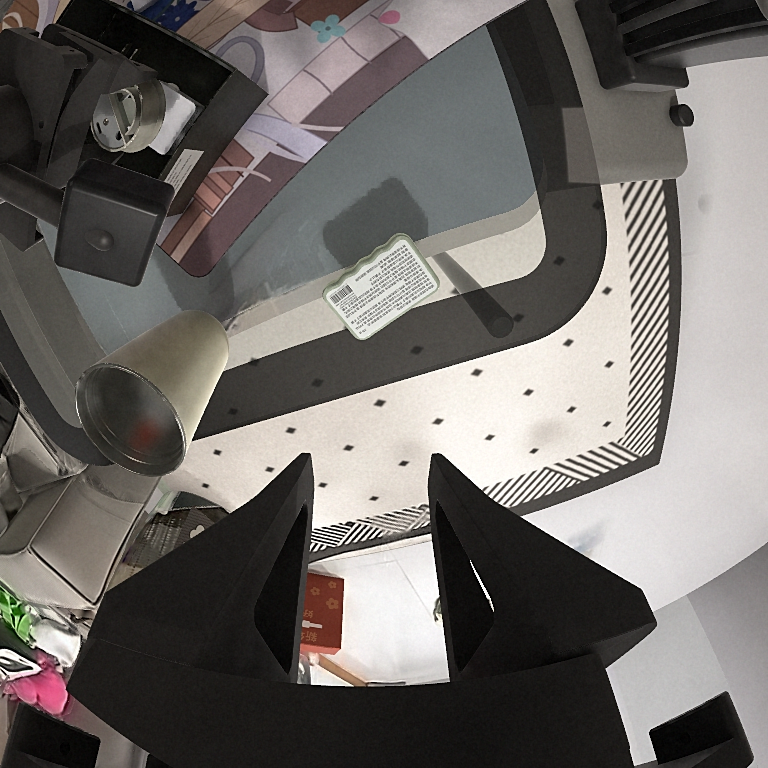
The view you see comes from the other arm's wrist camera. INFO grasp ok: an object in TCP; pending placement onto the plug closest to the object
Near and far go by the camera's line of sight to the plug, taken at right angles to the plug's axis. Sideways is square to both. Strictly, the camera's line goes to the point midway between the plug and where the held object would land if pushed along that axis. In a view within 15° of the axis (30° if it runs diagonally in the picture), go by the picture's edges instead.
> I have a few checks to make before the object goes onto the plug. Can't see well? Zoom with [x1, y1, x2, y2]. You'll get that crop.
[50, 30, 240, 220]
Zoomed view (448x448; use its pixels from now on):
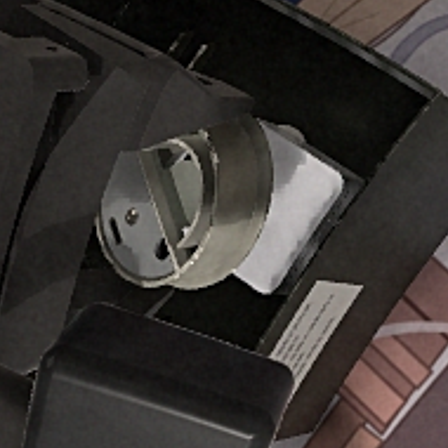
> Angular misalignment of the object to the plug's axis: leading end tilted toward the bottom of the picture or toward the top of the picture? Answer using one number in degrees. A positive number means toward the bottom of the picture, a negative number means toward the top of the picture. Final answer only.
-12
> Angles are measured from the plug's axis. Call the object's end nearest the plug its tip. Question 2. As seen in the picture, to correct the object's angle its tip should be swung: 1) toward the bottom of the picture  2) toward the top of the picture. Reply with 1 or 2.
1
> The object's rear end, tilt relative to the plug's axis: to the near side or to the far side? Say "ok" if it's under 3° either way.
Far side
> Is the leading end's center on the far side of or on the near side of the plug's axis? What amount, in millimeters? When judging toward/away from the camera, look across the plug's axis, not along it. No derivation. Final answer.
Near side, 2.2 mm
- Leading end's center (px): (199, 192)
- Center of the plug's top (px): (251, 201)
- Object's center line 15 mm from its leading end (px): (162, 197)
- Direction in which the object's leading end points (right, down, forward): [0.14, -0.63, 0.77]
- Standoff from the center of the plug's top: 32.7 mm
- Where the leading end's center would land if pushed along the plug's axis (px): (256, 204)
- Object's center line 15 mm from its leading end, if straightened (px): (168, 186)
